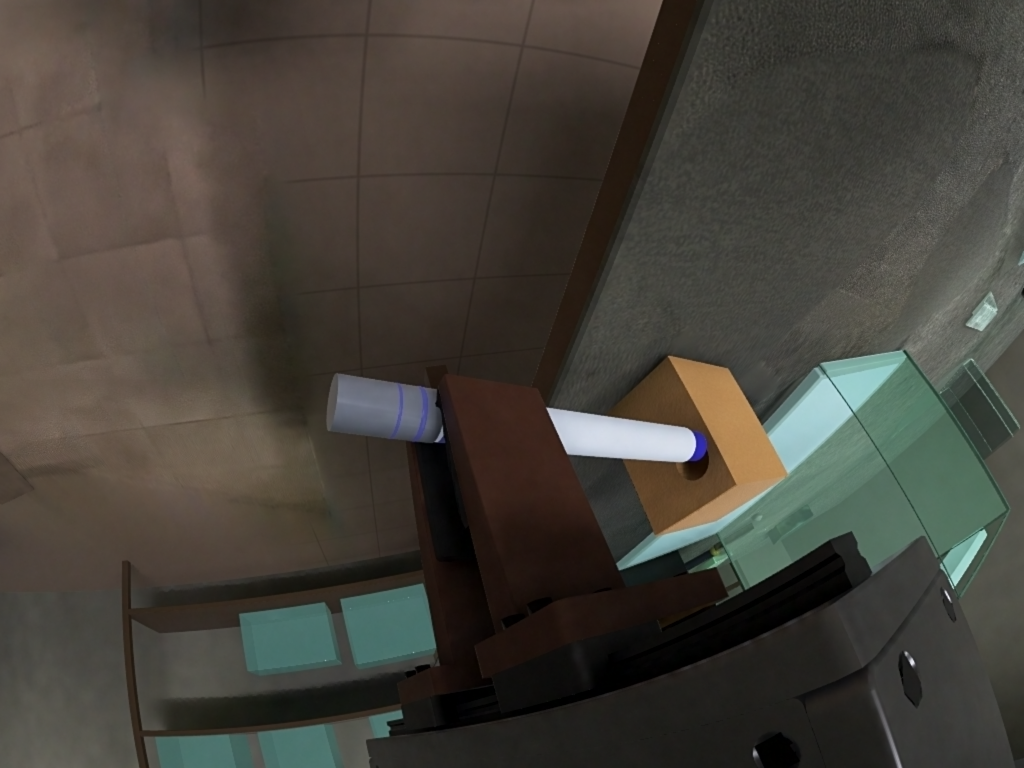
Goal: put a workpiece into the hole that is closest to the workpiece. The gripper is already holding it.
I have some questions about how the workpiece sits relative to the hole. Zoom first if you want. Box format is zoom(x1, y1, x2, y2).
zoom(580, 360, 750, 530)
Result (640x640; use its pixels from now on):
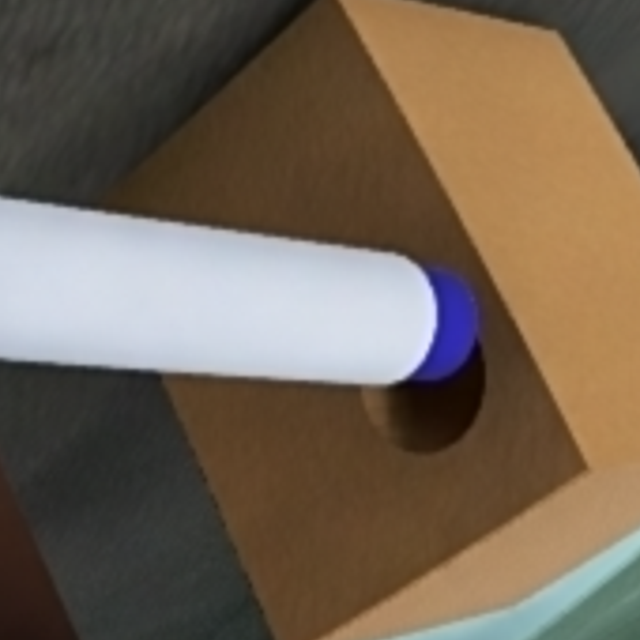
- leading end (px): (435, 324)
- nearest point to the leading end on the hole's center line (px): (380, 379)

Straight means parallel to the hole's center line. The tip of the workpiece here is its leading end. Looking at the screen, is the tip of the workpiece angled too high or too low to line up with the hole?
Too low

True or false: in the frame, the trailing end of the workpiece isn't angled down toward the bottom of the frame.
True

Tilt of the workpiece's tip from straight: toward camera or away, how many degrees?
Toward, 4°

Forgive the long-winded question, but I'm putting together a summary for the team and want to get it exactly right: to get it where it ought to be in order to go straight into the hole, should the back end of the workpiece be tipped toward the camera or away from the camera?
Toward
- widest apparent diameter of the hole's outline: 155 px
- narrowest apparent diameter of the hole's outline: 125 px

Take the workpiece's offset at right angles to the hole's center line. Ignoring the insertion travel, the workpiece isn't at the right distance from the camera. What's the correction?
Move it farther from the camera.

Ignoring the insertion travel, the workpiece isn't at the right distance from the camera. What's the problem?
It's too close to the camera.

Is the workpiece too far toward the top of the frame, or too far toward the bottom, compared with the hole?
Too far toward the top

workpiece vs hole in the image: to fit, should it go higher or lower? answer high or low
low
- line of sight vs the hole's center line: 34°
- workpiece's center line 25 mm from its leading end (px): (270, 306)
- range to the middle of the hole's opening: 19.6 cm
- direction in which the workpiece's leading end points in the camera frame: [0.86, 0.15, 0.50]
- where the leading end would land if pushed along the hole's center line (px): (475, 323)
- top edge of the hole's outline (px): (419, 299)
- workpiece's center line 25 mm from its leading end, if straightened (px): (285, 328)
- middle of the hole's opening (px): (421, 377)
